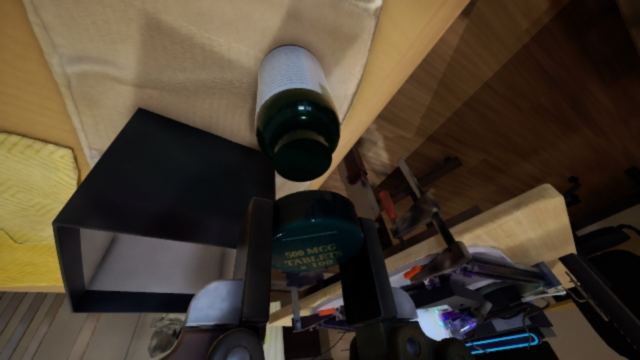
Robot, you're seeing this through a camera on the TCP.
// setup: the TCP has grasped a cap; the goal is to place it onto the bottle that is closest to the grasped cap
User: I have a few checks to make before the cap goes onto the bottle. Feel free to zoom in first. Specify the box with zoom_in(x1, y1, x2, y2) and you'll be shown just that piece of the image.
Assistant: zoom_in(190, 110, 380, 300)
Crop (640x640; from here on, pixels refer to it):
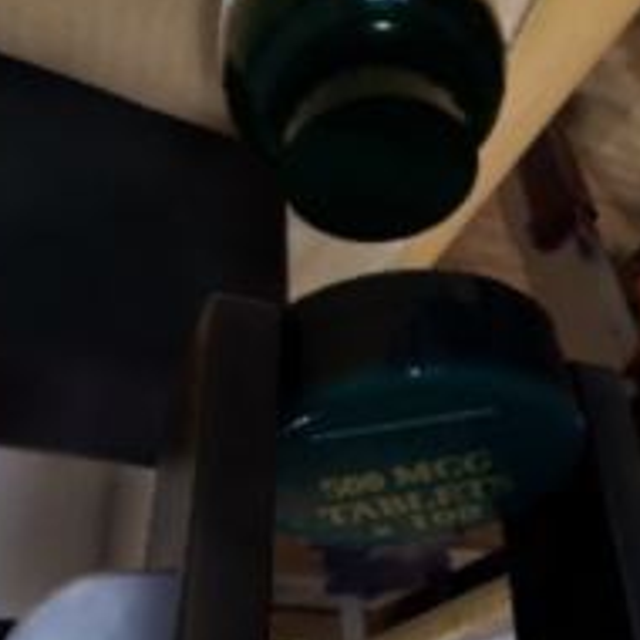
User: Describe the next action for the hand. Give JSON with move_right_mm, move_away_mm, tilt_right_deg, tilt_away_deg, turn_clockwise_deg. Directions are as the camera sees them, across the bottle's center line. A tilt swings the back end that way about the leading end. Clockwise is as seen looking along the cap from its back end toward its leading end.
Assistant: {"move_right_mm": 1.1, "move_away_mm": -0.6, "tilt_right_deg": 0, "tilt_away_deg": 1, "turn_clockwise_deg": 0}
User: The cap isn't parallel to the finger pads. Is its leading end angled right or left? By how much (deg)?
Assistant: left, 1°
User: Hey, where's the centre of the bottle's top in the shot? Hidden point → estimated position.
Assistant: (381, 175)
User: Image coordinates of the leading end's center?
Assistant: (399, 372)
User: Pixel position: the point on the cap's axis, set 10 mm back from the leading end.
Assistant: (409, 445)
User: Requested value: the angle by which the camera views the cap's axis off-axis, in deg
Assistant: 57°
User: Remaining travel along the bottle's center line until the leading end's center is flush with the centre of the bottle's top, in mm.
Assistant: 35.0 mm
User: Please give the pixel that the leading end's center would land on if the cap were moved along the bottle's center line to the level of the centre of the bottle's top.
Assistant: (374, 179)
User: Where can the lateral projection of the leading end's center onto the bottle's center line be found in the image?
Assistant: (408, 368)
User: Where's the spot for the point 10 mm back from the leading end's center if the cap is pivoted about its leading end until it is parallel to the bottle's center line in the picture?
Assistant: (409, 446)
